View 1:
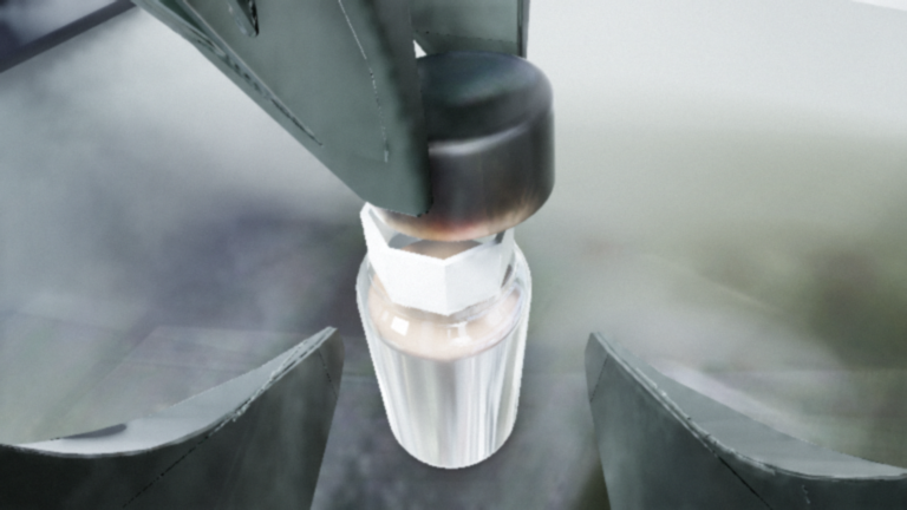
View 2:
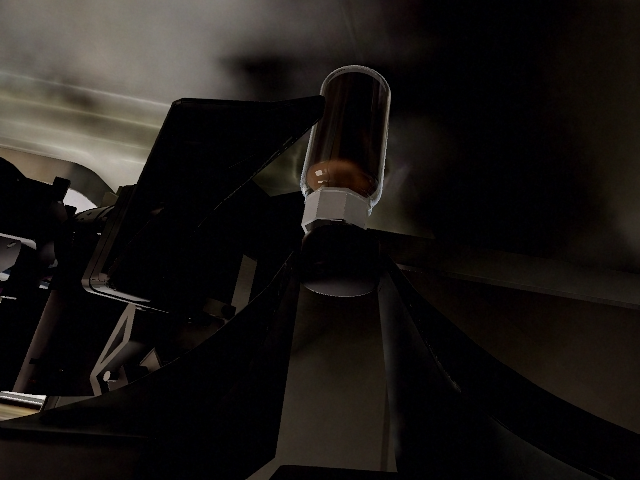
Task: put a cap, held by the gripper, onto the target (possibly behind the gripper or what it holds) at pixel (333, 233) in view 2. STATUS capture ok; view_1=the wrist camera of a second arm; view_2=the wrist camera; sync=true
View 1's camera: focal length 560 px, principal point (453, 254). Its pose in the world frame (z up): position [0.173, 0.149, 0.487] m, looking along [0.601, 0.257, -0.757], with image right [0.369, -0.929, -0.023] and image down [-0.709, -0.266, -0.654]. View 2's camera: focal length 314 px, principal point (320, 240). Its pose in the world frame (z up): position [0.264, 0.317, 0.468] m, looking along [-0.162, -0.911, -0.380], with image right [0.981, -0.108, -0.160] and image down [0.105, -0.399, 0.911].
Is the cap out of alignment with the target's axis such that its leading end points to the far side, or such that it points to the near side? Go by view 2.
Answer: Far side
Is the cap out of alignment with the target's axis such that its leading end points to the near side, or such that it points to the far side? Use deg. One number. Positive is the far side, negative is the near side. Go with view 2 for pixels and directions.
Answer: 8
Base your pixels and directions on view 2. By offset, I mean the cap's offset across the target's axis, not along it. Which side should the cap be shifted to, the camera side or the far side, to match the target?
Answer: The camera side, 2.7 mm.
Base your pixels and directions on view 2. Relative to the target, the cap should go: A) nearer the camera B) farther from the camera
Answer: A
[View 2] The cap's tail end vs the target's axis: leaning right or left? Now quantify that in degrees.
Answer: 3° right
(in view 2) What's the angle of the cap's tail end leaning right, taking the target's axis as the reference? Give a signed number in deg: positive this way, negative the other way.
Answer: 3
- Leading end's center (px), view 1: (460, 181)
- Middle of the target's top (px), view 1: (439, 206)
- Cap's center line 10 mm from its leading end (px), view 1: (454, 136)
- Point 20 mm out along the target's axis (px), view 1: (434, 123)
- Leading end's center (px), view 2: (340, 245)
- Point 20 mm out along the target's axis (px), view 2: (327, 273)
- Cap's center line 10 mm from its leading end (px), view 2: (339, 264)
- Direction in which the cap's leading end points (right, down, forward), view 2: [0.10, -0.86, 0.51]
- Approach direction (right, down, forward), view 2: [0.16, -0.91, 0.38]
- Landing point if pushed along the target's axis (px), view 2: (342, 236)
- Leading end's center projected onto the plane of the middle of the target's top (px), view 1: (460, 197)
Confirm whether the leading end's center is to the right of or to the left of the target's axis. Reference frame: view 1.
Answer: Right
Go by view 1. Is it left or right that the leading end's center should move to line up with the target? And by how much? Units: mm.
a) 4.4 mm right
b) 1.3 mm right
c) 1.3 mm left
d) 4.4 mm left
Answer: d
